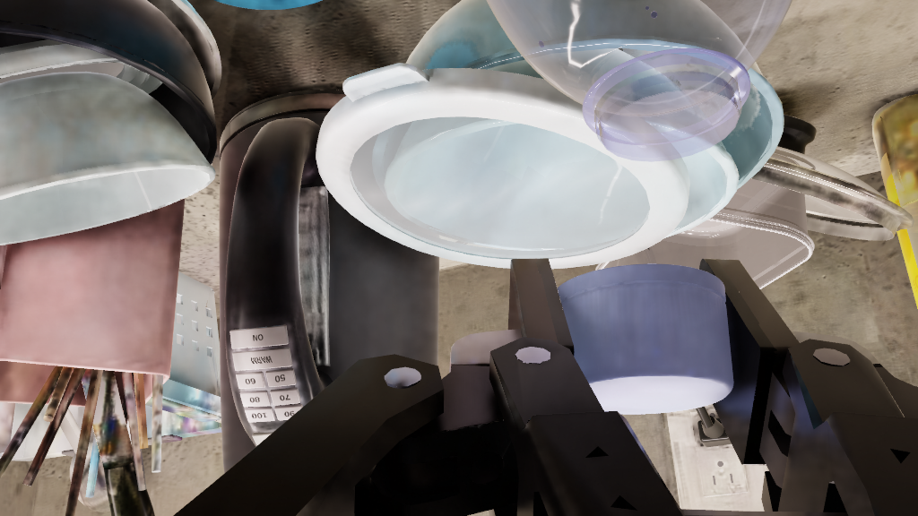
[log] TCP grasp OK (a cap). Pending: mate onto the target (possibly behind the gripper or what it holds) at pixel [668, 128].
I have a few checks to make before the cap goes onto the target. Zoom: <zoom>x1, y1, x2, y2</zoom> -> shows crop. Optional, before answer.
<zoom>390, 0, 900, 510</zoom>
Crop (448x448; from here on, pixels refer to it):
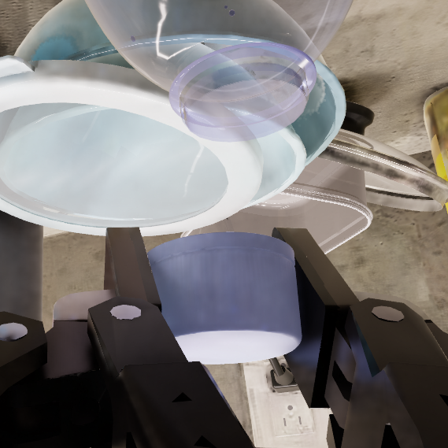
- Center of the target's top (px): (244, 113)
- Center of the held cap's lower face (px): (216, 258)
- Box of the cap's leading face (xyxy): [142, 231, 293, 282]
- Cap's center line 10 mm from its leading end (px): (220, 306)
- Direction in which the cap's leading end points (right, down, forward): [0.00, -0.93, 0.38]
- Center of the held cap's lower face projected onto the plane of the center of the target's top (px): (199, 131)
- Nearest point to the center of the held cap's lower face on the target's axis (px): (266, 244)

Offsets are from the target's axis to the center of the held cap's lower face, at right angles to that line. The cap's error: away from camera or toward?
Away from the camera.

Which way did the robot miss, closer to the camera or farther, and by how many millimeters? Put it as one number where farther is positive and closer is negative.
+4 mm

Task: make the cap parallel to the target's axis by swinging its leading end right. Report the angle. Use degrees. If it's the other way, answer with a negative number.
-3.0

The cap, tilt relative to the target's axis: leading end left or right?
Right
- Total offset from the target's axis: 11 mm
